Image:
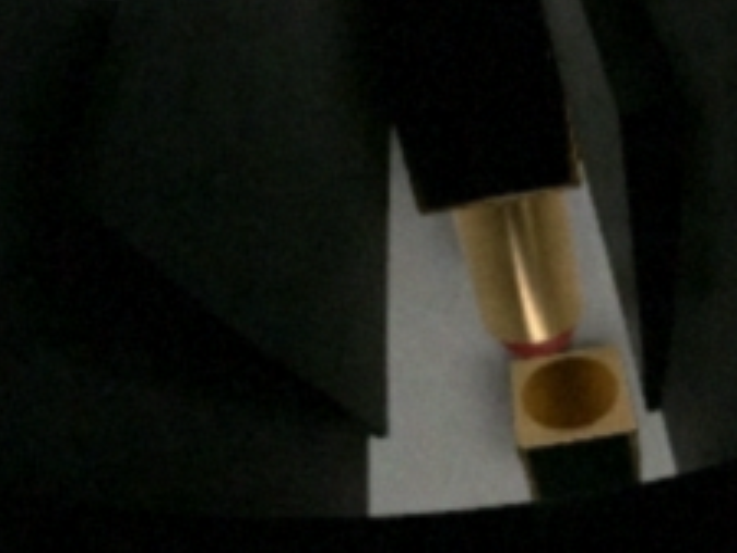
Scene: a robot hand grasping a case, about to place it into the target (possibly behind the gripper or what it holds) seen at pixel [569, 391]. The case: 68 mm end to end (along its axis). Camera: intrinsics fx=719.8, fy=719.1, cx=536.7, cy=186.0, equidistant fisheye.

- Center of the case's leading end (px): (538, 336)
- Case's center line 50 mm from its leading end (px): (475, 48)
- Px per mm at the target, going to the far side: 3.8
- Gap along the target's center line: 22.8 mm
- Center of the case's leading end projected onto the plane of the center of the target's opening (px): (557, 419)
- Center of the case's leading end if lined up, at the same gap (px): (553, 307)

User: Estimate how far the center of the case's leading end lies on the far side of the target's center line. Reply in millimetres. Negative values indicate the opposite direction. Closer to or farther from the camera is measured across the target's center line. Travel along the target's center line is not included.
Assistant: -6.4

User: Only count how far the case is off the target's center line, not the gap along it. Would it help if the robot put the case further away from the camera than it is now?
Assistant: Yes

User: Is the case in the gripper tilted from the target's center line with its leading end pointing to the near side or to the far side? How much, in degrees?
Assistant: Near side, 6°

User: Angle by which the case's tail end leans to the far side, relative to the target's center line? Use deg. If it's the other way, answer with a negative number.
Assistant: +6

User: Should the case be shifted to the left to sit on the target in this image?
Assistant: No

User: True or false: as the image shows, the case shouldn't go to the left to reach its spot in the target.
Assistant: True
